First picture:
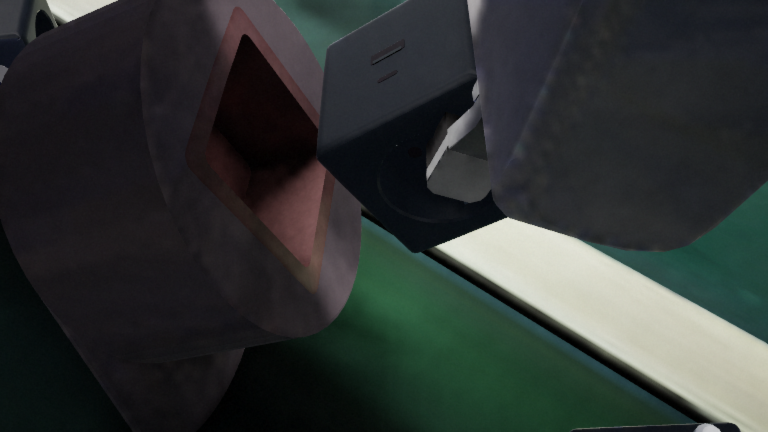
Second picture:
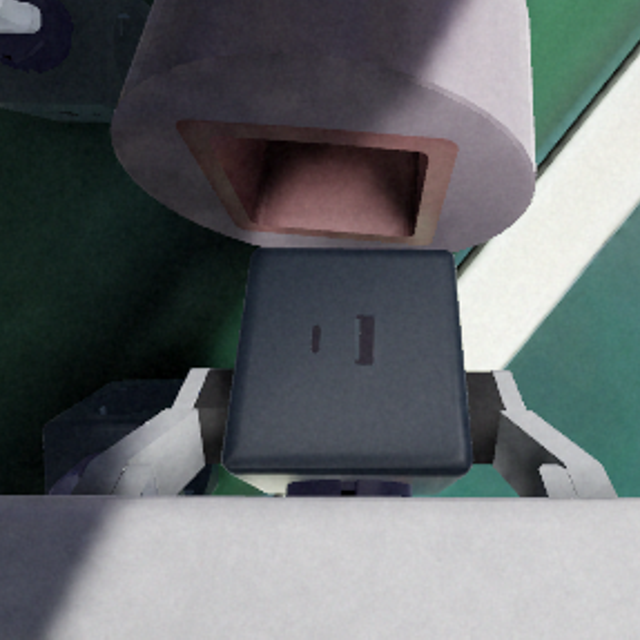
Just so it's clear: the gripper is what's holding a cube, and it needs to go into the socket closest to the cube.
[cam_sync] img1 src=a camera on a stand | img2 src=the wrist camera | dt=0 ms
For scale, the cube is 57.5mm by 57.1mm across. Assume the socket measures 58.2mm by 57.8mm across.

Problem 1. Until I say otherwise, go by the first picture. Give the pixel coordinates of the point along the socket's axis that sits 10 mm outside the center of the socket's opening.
(302, 142)
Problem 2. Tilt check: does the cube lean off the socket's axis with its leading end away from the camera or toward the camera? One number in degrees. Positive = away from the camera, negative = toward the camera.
2
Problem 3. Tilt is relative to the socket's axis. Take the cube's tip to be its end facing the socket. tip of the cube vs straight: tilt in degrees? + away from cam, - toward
+2°
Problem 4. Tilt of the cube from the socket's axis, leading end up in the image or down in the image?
down
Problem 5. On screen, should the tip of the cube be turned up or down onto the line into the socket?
up
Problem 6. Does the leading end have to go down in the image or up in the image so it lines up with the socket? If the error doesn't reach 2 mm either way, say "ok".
up
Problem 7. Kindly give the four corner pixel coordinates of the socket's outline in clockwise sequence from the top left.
(243, 28), (330, 145), (308, 271), (202, 157)
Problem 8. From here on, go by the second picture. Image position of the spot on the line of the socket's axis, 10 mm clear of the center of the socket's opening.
(321, 224)
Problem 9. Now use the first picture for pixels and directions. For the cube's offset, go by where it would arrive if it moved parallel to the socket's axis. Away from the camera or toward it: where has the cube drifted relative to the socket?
Away from it
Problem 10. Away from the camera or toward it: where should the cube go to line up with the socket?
Toward it
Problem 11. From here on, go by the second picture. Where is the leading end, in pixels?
(354, 284)
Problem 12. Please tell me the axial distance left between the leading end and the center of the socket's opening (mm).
21.3
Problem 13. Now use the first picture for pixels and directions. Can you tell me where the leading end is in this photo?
(366, 152)
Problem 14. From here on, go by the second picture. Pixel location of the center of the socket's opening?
(325, 194)
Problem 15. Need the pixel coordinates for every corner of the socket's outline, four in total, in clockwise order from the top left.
(204, 134), (430, 151), (413, 237), (252, 224)
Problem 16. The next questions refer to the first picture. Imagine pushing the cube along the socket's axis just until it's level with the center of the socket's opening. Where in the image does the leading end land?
(312, 167)
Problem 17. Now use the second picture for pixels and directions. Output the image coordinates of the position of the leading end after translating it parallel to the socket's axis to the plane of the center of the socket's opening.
(361, 224)
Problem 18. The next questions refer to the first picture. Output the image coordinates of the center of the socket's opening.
(276, 150)
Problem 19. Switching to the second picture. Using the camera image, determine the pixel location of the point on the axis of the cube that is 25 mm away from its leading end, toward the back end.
(352, 362)
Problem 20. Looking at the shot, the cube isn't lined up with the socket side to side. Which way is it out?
Right
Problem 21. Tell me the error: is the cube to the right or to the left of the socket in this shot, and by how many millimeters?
To the right, 12.5 millimeters
